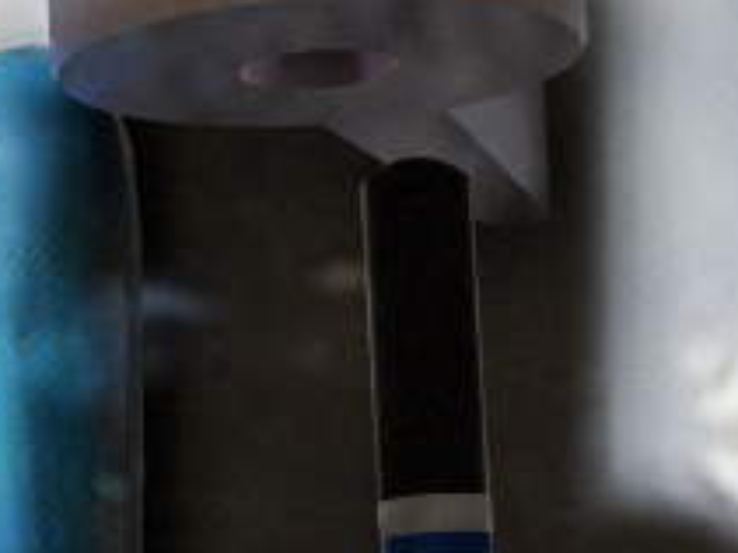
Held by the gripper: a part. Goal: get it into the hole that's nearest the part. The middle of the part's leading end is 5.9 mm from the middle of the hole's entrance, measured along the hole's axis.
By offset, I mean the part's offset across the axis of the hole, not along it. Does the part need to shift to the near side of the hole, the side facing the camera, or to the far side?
near
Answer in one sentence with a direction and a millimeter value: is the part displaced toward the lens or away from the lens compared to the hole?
It is displaced 3 mm away from the lens.
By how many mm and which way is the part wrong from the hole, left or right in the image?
6 mm right
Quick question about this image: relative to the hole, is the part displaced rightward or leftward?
It's displaced rightward.
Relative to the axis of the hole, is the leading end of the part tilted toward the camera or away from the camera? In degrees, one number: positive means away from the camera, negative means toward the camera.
+5.9
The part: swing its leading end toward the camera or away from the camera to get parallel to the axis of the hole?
toward
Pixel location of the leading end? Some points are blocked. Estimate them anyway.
(414, 162)
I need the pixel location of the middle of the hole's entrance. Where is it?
(318, 69)
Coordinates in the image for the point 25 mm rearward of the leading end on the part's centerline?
(435, 522)
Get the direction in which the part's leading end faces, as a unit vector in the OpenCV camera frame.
[-0.05, -1.00, 0.08]
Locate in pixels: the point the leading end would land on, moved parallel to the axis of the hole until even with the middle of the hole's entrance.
(409, 75)
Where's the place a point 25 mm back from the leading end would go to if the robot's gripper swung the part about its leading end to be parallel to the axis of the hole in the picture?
(433, 524)
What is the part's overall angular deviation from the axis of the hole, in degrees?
5.9°
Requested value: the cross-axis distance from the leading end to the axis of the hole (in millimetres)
7 mm
